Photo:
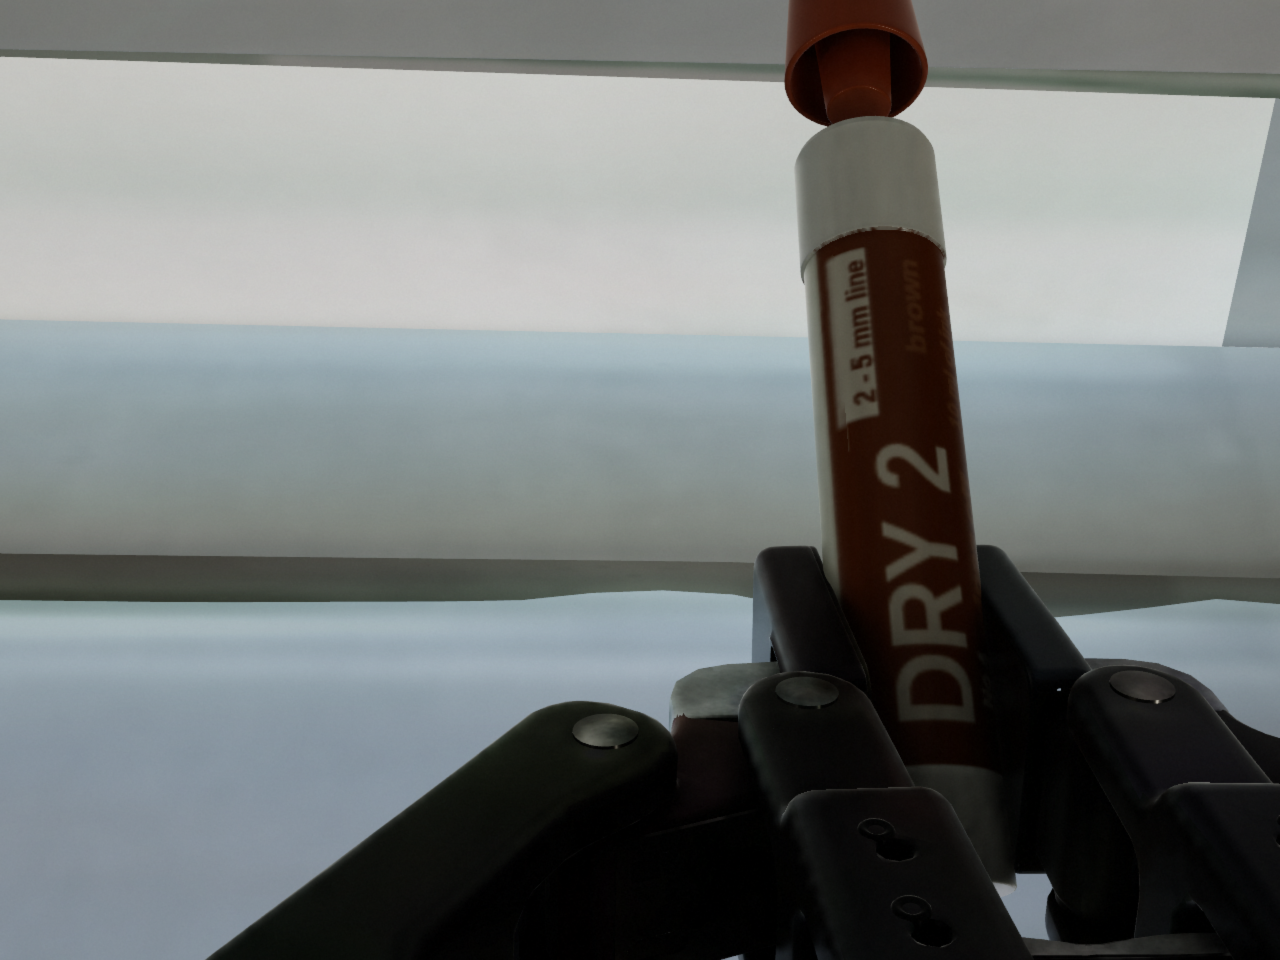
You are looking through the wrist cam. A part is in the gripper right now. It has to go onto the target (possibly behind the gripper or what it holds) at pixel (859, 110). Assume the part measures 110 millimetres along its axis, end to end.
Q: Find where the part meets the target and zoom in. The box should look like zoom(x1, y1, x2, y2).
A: zoom(650, 0, 1030, 380)
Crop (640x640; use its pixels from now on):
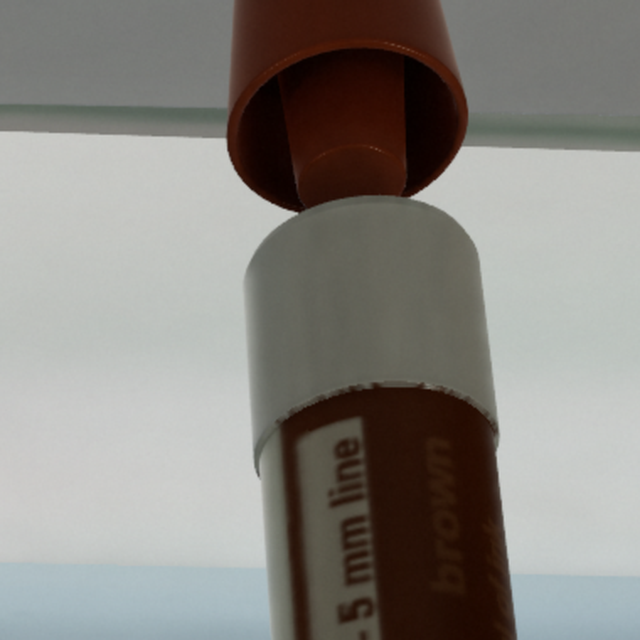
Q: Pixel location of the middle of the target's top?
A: (352, 185)
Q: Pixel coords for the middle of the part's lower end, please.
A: (359, 266)
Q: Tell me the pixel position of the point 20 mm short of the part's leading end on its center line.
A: (381, 491)
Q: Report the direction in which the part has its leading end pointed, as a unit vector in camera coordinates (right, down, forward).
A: [-0.01, -0.91, 0.42]
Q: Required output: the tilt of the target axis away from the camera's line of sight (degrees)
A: 47°
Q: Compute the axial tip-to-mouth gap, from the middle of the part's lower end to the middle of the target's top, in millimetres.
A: 8.2 mm
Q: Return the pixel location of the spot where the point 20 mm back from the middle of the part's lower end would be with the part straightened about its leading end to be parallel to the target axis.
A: (381, 480)
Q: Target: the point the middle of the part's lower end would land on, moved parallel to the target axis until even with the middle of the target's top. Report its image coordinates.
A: (350, 185)
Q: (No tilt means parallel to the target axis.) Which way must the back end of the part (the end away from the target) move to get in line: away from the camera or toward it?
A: Toward it
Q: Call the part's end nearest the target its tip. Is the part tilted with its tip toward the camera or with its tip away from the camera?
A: It's tilted 4° with its tip toward the camera.
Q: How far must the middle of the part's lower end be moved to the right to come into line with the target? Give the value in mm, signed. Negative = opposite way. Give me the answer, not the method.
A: 0.1
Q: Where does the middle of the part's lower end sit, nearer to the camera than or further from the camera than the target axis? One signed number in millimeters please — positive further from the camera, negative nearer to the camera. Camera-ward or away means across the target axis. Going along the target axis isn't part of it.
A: -0.1
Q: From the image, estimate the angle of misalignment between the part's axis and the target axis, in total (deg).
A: 4°
